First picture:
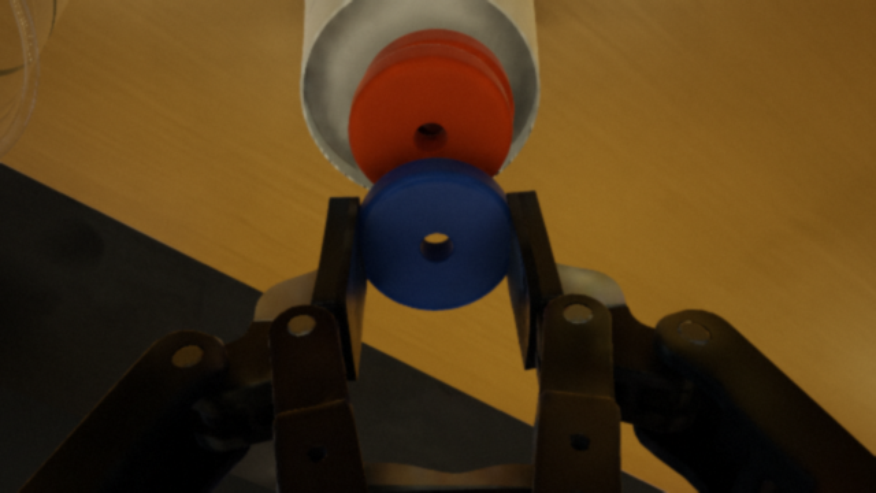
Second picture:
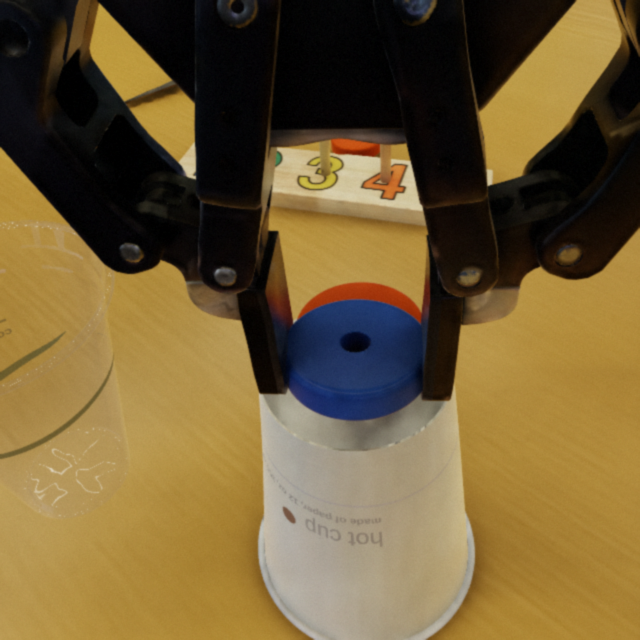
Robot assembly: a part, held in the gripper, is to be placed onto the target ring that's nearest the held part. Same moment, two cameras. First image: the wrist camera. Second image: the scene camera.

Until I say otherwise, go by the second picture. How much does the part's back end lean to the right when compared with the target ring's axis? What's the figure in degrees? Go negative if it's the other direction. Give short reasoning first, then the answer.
Leading end at (356, 370)
10 mm back along its center line: (355, 341)
If it were straight, that would be at (354, 344)
The difference has a component of 0.6 px to the right
At about 4.0 px/mm, that's 0.6 / 4.0 = 0.2 mm
Its back end leans asin(0.2 / 10) = 1° that way, so its leading end points to the left
Answer: +1
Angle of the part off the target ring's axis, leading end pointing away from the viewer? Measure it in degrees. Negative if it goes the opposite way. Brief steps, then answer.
If it were straight, the part would be seen about 41° from end-on
It's seen about 47° from end-on
Its back end leans 47 - 41 = 6° away from the viewer, so its leading end points toward the viewer
Answer: -6
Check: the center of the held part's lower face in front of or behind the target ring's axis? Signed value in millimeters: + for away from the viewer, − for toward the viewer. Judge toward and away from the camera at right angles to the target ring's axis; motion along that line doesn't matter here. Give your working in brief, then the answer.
The second picture: leading end at (356, 370), target ring at (359, 323)
The first picture: leading end at (435, 226), target ring at (430, 138)
Let g be the gap along the axis, d the offset away from the second picture's camera, and s the offset to the right in the second picture
s ≈ -1.5 mm
In the second picture it looks -12.3 mm out along the axis: 0.7 g + 0.71 d = -12.3
In the first picture it looks 20.8 mm out along the axis: 0.48 g - 0.87 d - 0.07 s = 20.8
Solving: g = 4.2 mm, d = -21.5 mm
Answer: -21.5
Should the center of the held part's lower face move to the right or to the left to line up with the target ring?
Right
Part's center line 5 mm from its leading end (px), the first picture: (436, 237)
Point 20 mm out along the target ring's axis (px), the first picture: (433, 186)
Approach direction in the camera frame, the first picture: [-0.03, -0.61, 0.79]
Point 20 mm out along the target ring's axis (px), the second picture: (356, 270)
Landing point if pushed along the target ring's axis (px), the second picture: (356, 380)
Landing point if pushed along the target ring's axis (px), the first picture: (435, 216)
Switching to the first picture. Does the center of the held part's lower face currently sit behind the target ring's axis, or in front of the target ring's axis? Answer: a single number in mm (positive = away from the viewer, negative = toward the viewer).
+21.5
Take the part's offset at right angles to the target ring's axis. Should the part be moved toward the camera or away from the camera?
toward the camera
